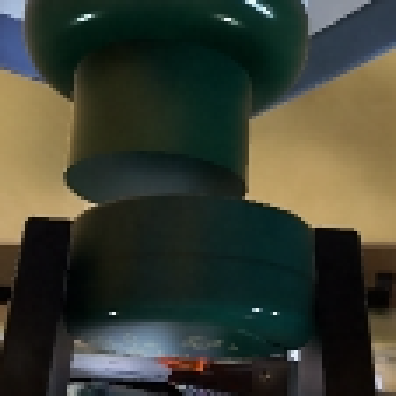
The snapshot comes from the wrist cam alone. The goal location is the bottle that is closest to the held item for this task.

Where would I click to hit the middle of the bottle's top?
[155, 187]
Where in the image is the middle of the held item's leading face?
[192, 232]
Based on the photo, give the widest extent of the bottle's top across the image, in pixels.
185
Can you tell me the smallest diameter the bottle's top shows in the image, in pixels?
65
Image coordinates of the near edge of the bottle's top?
[155, 151]
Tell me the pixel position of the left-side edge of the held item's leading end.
[70, 226]
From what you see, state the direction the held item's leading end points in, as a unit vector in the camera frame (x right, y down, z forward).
[0.03, -0.95, 0.31]
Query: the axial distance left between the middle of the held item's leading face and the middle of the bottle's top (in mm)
8.6
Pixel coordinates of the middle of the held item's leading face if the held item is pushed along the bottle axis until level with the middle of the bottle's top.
[195, 183]
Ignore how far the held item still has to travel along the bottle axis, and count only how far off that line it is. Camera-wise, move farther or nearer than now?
Farther
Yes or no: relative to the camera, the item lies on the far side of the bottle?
No
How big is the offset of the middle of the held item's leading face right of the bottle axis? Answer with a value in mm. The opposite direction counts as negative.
6.7
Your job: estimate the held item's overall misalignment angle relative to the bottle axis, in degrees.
1.5
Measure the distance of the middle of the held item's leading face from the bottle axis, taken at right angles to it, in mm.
7.4
